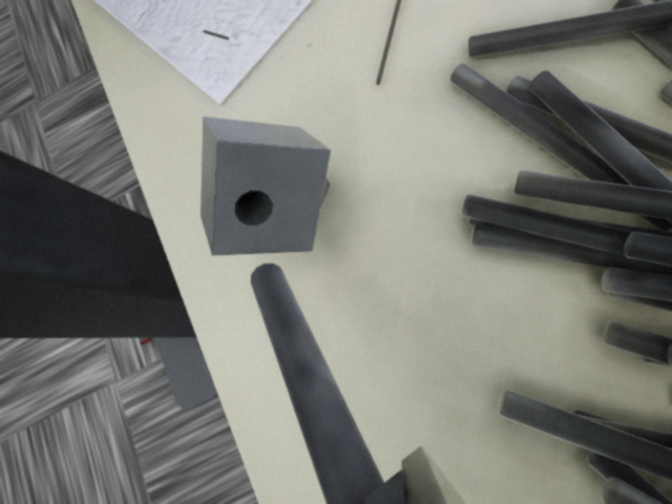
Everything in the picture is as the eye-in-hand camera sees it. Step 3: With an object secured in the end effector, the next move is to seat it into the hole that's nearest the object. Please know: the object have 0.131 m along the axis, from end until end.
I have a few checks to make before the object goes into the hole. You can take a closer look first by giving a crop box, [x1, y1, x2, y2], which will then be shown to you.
[150, 140, 360, 350]
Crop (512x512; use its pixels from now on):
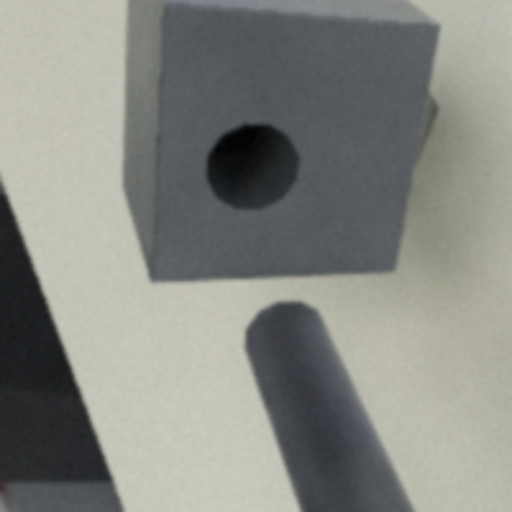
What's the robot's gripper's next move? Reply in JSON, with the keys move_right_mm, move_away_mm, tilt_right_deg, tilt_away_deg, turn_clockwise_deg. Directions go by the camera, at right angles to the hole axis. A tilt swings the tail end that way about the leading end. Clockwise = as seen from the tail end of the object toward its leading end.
{"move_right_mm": 6.7, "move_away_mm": -14.2, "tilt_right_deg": 2, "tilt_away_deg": 1, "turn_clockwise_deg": 0}
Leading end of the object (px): (282, 329)
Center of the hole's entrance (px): (253, 167)
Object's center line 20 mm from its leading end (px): (320, 422)
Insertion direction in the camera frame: [-0.40, -0.50, 0.77]
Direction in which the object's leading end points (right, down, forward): [-0.37, -0.50, 0.78]
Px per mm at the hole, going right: 7.1
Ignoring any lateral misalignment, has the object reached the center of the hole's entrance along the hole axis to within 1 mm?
No
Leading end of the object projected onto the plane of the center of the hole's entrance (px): (251, 263)
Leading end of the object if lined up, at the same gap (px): (287, 227)
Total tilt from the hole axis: 2°
